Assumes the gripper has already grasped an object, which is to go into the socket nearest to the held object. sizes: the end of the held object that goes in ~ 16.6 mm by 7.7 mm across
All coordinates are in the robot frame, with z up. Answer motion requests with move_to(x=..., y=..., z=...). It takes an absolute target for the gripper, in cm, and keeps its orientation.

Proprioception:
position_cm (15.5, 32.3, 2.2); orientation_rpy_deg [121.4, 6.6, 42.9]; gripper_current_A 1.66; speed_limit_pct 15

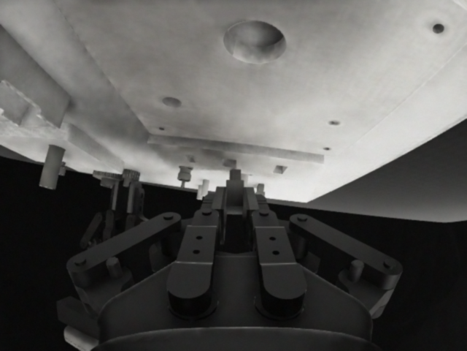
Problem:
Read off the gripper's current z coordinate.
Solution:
2.2
